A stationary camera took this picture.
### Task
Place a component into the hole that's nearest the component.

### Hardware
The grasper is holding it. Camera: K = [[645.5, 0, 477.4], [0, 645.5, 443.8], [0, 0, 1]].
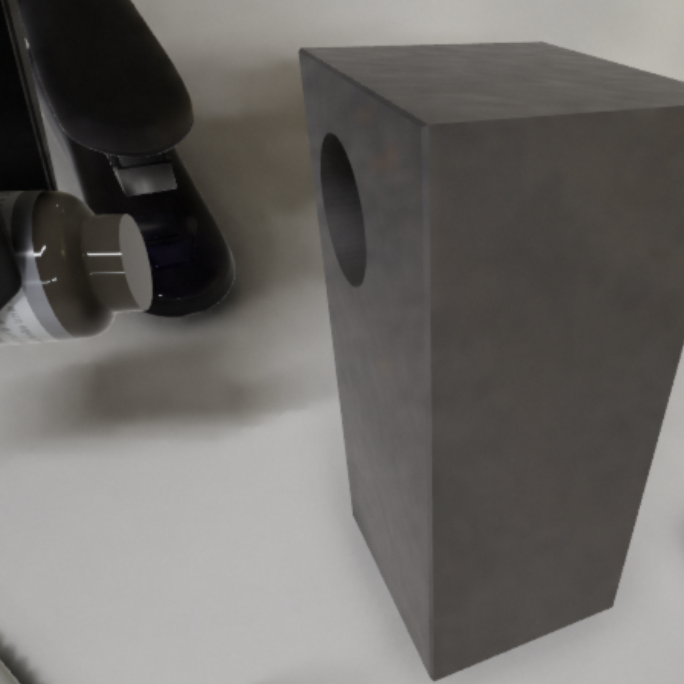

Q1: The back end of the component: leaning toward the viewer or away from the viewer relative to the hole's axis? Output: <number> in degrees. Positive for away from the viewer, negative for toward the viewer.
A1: 13
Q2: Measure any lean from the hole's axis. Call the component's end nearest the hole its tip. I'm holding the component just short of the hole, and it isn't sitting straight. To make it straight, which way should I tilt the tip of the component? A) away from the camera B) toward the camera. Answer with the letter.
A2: A
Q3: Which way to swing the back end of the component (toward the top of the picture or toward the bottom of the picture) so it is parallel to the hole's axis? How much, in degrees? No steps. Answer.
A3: 4° down
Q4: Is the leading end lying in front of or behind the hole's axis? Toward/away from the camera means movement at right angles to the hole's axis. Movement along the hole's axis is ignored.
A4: Behind
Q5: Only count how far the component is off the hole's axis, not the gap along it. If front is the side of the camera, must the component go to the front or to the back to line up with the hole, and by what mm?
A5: To the front, 12.6 mm.
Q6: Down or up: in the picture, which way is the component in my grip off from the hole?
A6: down
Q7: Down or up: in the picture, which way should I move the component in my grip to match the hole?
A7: up
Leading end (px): (136, 263)
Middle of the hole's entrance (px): (342, 213)
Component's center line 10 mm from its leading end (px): (73, 266)
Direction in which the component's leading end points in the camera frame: [0.98, -0.11, 0.19]
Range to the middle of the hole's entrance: 12.0 cm
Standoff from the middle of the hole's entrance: 33.7 mm
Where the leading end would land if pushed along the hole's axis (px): (329, 237)
